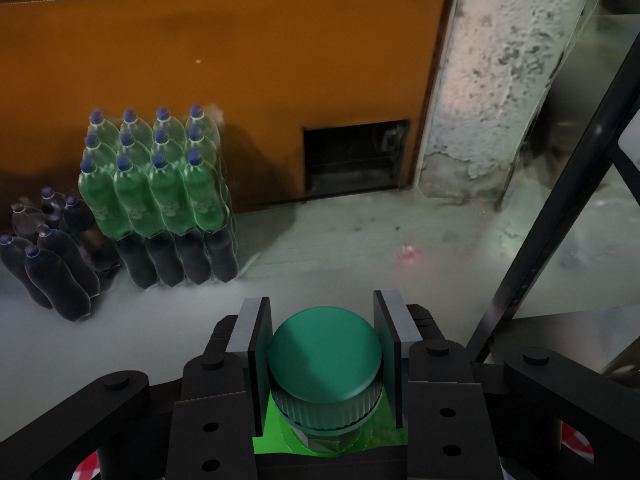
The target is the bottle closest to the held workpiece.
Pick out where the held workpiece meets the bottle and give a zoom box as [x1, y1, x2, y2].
[200, 260, 420, 480]
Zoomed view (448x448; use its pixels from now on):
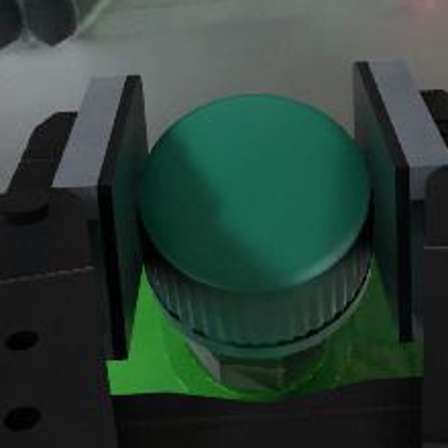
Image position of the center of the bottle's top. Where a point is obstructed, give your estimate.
(258, 289)
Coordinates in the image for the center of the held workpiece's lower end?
(257, 249)
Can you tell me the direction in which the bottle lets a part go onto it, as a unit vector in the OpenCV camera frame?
[0.01, 0.59, 0.81]
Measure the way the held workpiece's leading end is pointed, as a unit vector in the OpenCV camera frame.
[0.04, 0.71, 0.70]
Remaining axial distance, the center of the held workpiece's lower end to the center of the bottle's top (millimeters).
26 mm
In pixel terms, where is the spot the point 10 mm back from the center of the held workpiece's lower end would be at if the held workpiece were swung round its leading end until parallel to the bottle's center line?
(258, 220)
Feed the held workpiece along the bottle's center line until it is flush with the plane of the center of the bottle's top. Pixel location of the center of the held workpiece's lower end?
(257, 312)
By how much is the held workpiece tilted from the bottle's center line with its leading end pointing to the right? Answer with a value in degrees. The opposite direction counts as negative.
2
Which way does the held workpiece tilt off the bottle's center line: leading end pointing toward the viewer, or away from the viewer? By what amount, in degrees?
9 degrees toward
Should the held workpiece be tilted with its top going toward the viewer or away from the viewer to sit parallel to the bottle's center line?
toward
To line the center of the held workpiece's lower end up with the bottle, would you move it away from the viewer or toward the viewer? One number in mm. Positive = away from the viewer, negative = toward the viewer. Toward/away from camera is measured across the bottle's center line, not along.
4
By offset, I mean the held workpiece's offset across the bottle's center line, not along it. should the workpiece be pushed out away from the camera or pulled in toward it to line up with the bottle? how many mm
pushed out away from the camera, 4 mm
